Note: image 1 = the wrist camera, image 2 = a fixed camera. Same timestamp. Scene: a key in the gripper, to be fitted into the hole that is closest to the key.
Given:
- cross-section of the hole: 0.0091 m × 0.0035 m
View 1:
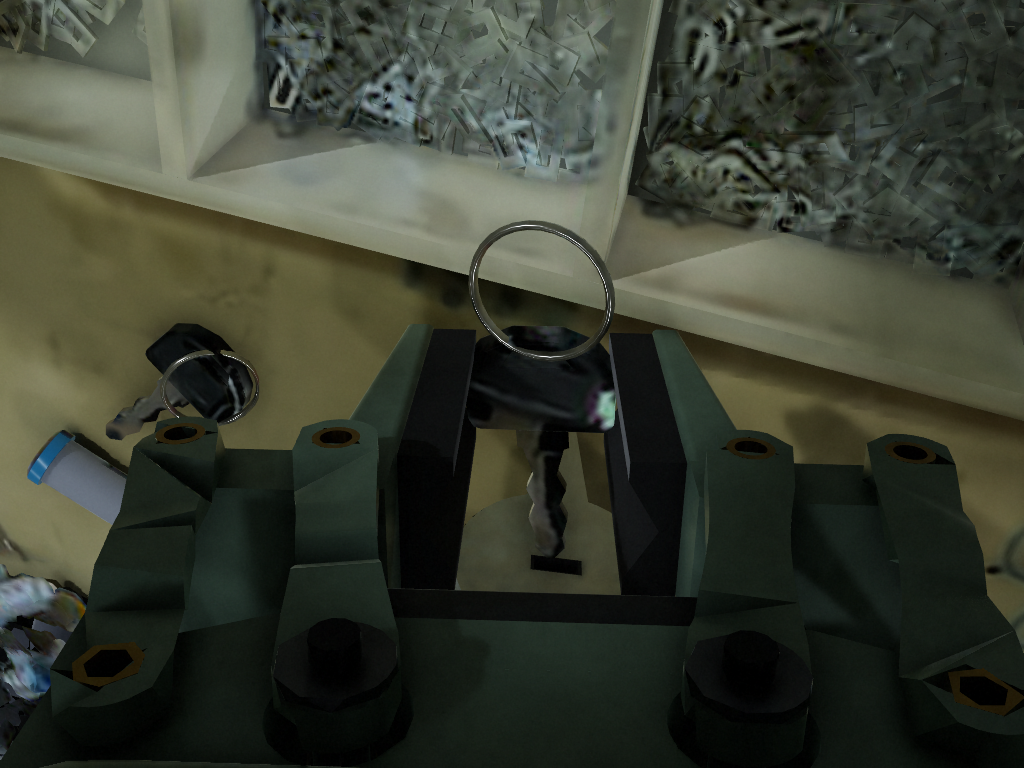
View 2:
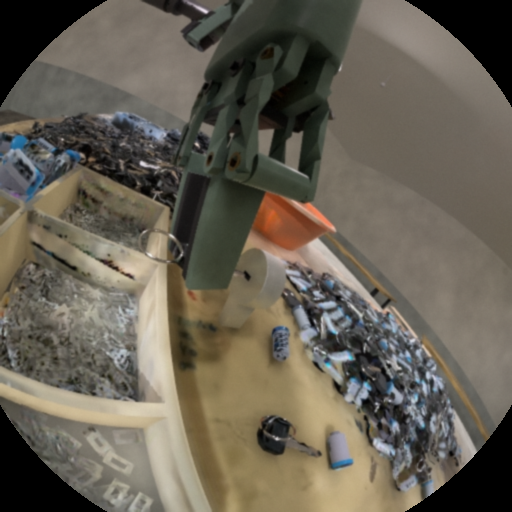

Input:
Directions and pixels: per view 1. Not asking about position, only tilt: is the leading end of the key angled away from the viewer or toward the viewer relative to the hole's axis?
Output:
away
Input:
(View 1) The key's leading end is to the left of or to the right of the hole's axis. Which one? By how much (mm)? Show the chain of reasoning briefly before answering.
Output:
Leading end at (550, 554), hole at (556, 565)
Gap along the axis ≈ 3.1 mm
Pushed straight in, it lands at (548, 564)
Its miss has a component of 7.4 px to the left
Scale that way ≈ 4.91 px/mm
Offset = 7.4 / 4.91 = 1.5 mm
=> 1.5 mm left
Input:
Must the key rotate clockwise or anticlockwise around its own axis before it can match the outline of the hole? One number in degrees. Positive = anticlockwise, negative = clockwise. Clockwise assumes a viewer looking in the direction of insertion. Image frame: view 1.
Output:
5
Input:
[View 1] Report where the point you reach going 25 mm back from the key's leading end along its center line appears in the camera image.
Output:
(545, 463)
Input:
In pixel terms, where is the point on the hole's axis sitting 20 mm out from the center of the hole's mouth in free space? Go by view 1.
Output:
(571, 493)
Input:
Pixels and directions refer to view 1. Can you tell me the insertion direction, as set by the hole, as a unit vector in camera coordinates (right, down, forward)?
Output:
[-0.12, 0.79, 0.60]
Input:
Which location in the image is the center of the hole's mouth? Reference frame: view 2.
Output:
(246, 275)
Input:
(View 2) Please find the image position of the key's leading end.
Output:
(244, 275)
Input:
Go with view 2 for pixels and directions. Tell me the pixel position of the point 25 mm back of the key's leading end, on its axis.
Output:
(217, 267)
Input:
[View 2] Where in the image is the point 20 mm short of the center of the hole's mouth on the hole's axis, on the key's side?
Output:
(223, 267)
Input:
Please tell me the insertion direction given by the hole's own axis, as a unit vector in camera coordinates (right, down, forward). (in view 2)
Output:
[0.74, 0.32, 0.59]
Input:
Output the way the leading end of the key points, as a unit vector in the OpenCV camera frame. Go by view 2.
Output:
[0.63, 0.27, 0.73]
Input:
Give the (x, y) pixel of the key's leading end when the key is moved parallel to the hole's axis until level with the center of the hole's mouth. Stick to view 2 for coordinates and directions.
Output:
(247, 276)
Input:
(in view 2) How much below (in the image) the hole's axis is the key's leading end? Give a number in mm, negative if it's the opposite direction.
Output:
0.4
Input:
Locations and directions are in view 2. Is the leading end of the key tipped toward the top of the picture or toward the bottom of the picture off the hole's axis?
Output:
up
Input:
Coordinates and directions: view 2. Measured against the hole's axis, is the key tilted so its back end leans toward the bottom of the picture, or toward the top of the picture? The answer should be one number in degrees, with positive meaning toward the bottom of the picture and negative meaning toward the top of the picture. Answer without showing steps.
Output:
2
